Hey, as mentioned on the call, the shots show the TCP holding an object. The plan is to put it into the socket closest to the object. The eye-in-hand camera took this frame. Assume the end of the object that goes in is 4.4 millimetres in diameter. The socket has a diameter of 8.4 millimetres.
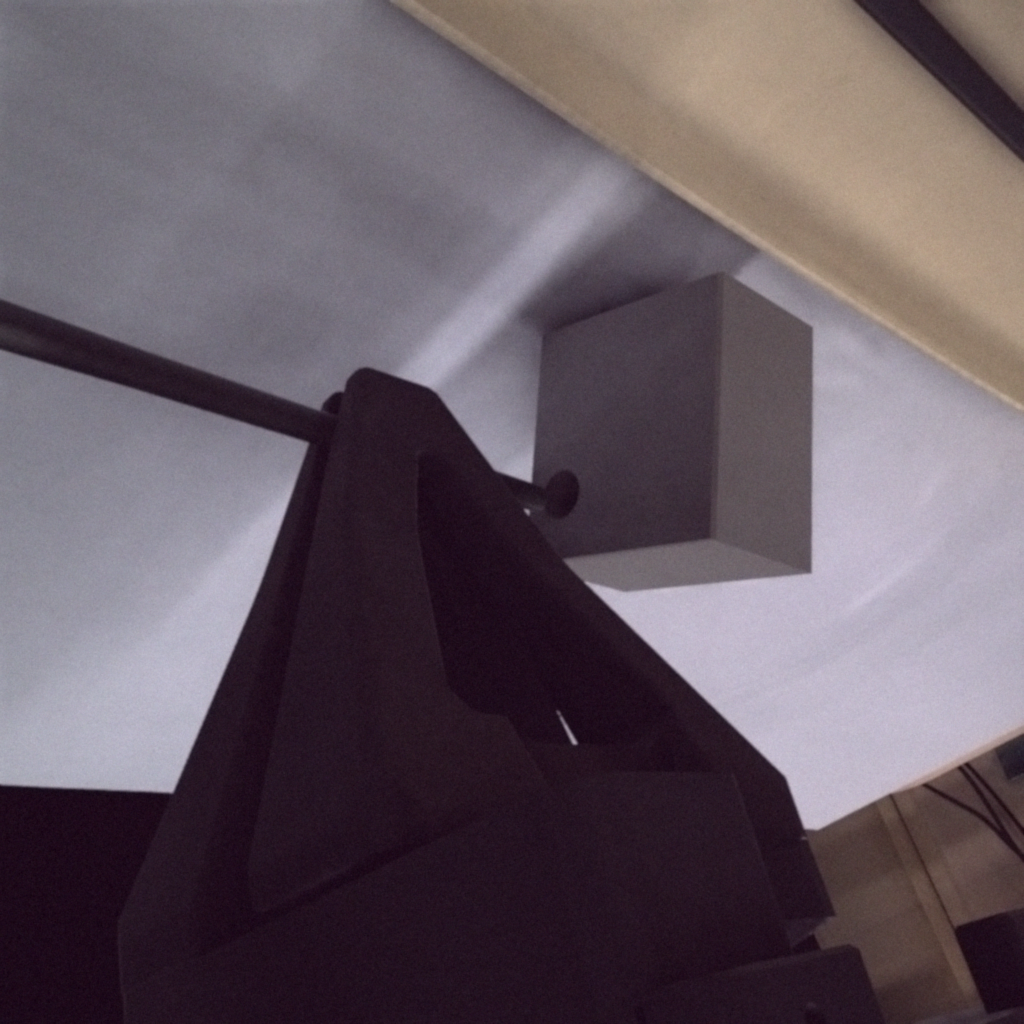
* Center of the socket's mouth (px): (560, 494)
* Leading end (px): (540, 500)
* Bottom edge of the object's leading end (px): (536, 512)
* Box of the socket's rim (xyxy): [543, 470, 579, 519]
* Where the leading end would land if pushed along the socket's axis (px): (563, 507)
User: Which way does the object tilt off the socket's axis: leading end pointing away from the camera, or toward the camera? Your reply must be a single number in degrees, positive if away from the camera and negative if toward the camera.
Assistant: 1
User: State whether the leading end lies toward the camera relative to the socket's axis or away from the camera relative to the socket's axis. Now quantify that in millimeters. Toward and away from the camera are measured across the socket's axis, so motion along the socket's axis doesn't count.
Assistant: Toward, 1.6 mm
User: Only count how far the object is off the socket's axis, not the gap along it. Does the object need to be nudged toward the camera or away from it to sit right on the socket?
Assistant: Away from it
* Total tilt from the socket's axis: 1°
